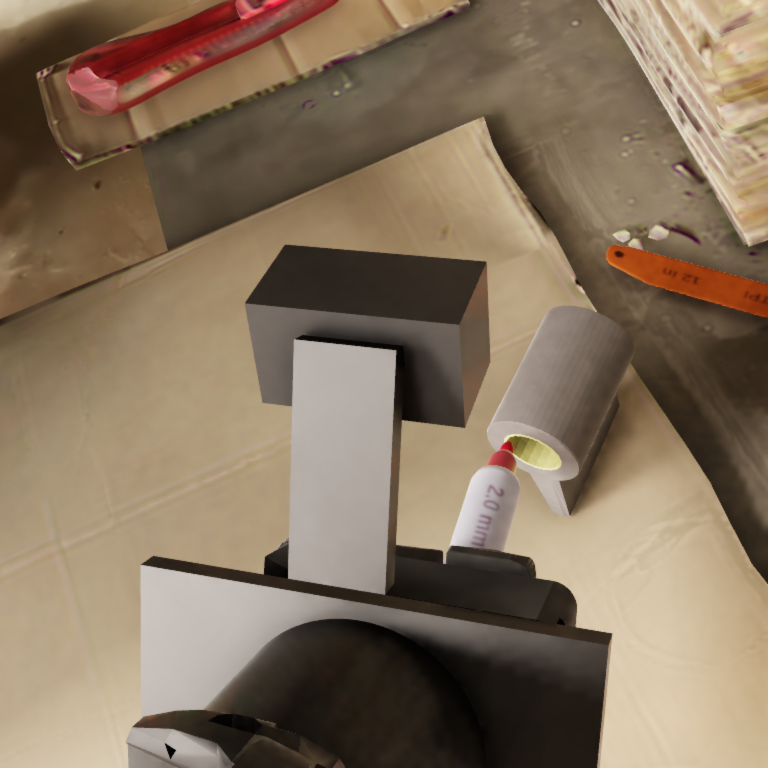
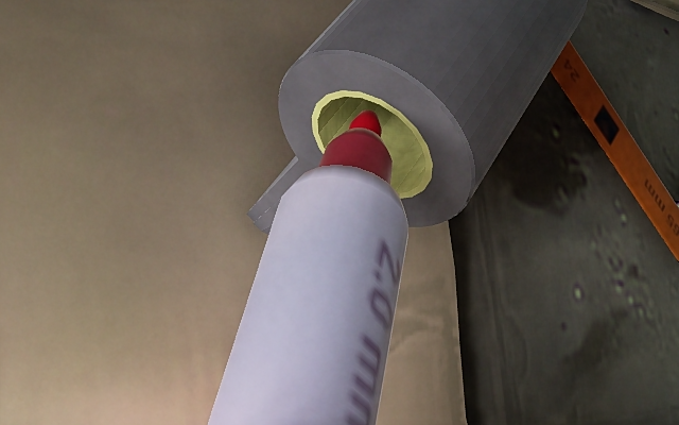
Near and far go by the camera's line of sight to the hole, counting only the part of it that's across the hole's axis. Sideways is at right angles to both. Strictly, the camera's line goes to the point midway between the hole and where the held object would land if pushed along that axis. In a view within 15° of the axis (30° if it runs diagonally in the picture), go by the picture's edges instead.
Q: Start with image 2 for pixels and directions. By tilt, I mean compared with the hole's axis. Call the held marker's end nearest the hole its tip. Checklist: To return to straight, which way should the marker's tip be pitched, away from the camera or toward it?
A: The tip should be pitched 11° toward the camera.

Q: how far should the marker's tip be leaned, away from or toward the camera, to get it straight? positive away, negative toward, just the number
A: -11°

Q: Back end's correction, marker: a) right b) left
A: b

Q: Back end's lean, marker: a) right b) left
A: a

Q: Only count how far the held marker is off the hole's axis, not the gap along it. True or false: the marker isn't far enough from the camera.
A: True

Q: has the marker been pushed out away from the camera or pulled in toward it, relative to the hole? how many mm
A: pulled in toward the camera, 10 mm

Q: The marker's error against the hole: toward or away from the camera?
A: Toward
